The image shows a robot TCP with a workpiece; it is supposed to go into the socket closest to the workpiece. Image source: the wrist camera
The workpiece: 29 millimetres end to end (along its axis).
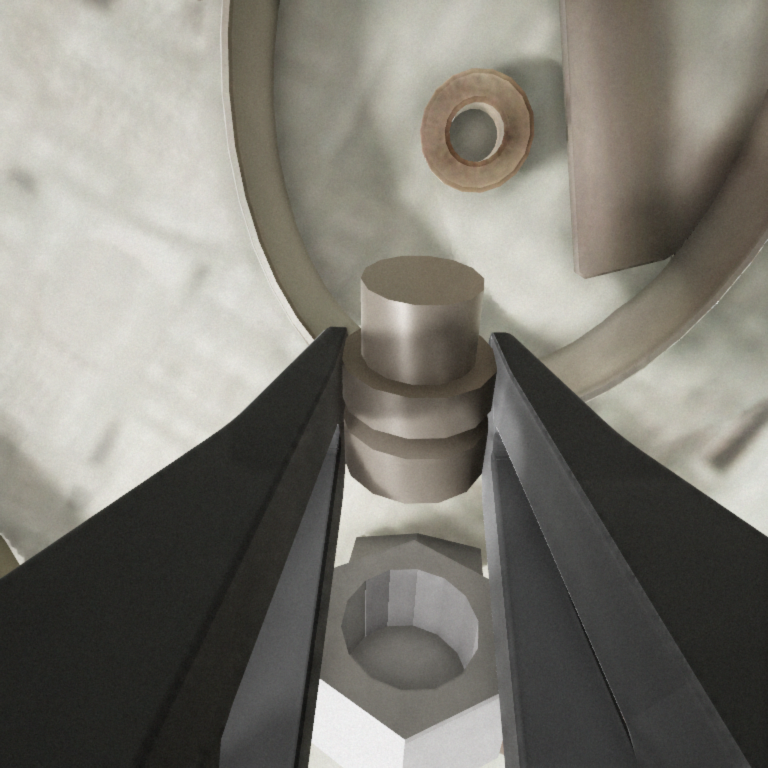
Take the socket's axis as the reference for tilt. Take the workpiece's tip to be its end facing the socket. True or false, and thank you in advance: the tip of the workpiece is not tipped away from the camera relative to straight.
False
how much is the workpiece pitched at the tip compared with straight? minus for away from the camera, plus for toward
-2°
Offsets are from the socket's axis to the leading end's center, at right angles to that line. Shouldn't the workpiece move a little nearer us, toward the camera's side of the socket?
Yes
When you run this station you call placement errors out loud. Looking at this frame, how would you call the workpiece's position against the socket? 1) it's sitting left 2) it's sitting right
1
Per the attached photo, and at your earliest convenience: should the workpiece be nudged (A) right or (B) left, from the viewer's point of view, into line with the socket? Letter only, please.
A
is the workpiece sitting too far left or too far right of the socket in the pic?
too far left
